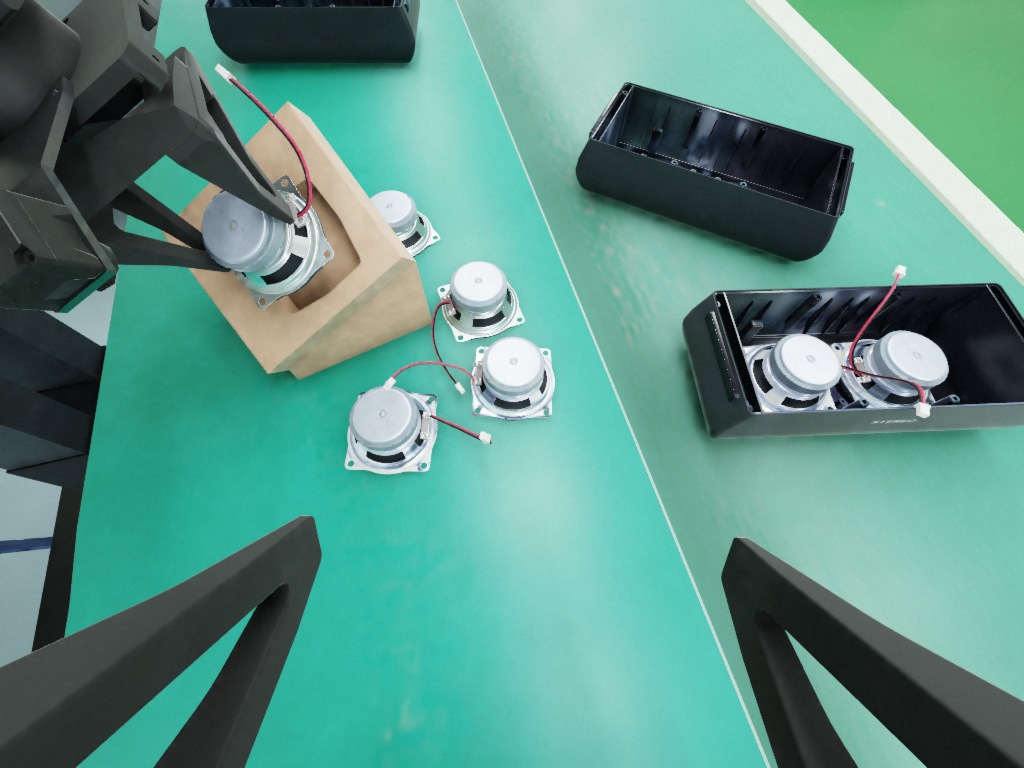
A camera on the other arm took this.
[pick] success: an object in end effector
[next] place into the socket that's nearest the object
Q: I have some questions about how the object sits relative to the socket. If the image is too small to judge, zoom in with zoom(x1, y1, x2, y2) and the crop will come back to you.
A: zoom(150, 150, 390, 390)
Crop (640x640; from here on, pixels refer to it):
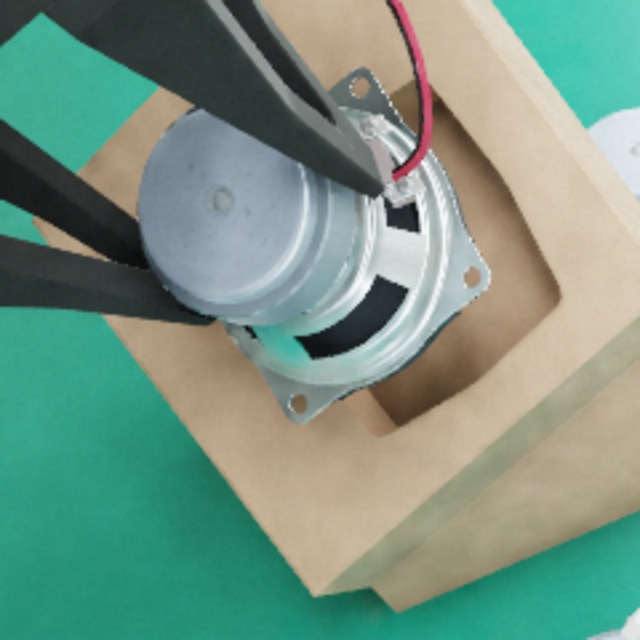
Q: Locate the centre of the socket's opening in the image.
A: (398, 262)
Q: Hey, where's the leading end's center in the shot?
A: (339, 251)
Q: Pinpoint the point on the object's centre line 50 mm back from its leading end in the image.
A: (160, 177)
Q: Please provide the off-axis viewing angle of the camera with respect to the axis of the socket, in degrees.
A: 35.1°
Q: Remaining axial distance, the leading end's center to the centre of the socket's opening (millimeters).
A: 17.4 mm
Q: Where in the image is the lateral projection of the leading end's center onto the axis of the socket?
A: (352, 250)
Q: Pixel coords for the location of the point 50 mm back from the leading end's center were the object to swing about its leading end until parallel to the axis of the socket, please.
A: (164, 207)
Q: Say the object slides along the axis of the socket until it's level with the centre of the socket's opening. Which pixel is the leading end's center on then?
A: (385, 262)
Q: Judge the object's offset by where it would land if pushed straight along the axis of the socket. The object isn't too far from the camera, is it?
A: Yes, it is.
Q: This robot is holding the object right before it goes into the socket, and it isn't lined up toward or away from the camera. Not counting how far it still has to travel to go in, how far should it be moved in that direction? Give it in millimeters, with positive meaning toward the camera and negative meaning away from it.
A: +3.5 mm
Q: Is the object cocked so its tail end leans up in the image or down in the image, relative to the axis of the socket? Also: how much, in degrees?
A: Up, 6.3°
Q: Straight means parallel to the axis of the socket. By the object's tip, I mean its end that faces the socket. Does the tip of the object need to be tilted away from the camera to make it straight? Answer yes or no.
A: yes
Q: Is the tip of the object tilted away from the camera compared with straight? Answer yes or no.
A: no
